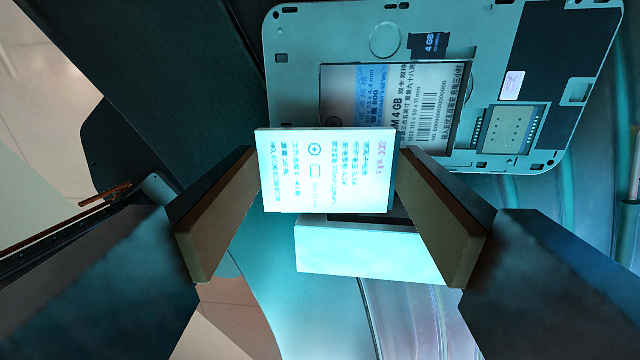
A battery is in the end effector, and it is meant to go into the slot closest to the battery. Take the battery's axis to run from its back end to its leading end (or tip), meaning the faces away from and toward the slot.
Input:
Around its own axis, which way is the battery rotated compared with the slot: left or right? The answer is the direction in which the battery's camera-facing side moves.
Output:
right
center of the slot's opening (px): (390, 220)
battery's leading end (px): (327, 210)
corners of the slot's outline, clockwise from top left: (327, 213), (456, 221), (462, 229), (325, 220)
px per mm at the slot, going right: 2.6
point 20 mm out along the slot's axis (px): (396, 174)
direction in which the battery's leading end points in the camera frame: [0.02, 0.92, 0.38]
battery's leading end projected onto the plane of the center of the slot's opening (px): (327, 218)
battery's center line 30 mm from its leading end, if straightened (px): (326, 137)
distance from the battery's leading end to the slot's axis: 26 mm
